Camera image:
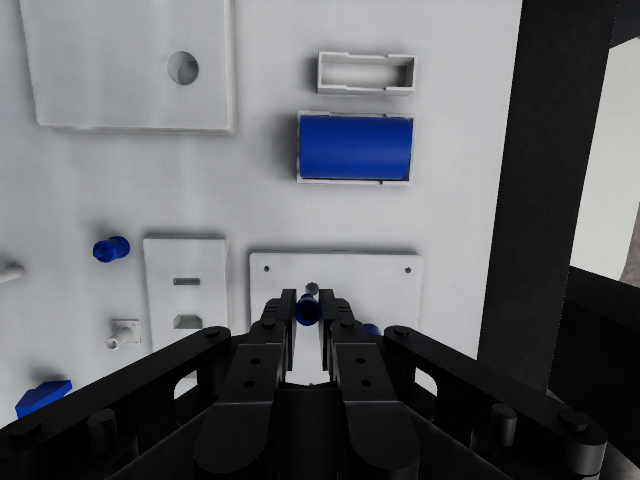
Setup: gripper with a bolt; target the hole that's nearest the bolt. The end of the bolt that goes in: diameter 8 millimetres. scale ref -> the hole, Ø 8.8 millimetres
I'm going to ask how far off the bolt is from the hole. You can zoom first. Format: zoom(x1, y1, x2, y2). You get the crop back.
zoom(260, 250, 360, 350)
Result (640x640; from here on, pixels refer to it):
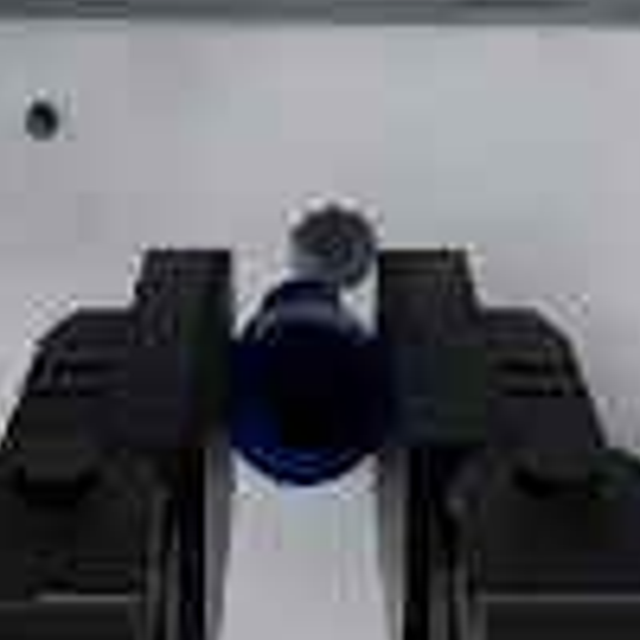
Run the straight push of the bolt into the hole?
No. Swing the bolt's back end 10 deg away from the camera, pivoting on its leading end. Shift the bolt 2.8 mm right and 1.6 mm away from the camera. Then guide it straight in.
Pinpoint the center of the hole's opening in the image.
(332,250)
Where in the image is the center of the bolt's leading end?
(301,322)
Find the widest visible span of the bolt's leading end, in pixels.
92 px
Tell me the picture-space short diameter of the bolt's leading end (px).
90 px
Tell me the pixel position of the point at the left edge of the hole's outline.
(287,250)
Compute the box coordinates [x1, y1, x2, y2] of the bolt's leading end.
[254, 276, 347, 368]
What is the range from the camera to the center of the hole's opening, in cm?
20.1 cm
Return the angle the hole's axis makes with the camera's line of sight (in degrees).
20 deg
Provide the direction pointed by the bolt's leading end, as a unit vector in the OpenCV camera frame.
[-0.05, -0.02, 1.00]
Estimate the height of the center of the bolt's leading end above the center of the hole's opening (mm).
22.9 mm
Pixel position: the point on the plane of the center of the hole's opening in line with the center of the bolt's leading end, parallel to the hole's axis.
(304,235)
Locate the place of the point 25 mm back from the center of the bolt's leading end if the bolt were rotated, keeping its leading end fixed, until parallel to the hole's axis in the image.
(296,447)
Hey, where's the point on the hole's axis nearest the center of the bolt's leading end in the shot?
(332,339)
